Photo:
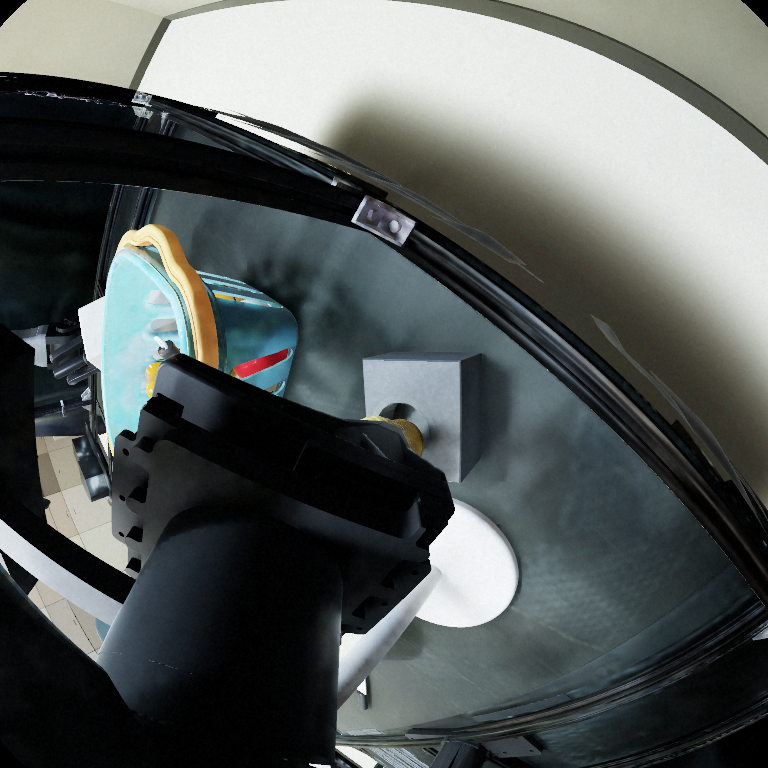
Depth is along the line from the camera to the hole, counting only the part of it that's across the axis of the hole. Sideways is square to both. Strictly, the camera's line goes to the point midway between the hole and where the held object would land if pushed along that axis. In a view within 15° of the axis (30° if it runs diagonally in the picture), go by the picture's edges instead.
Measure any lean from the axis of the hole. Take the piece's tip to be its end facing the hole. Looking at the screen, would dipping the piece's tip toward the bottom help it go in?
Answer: No
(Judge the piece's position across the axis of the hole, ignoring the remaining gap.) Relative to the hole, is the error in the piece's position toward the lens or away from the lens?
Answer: Toward the lens
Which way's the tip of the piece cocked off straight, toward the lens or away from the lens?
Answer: Toward
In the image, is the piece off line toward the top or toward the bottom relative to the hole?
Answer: Toward the bottom
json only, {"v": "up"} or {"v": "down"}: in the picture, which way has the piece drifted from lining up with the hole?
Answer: {"v": "down"}
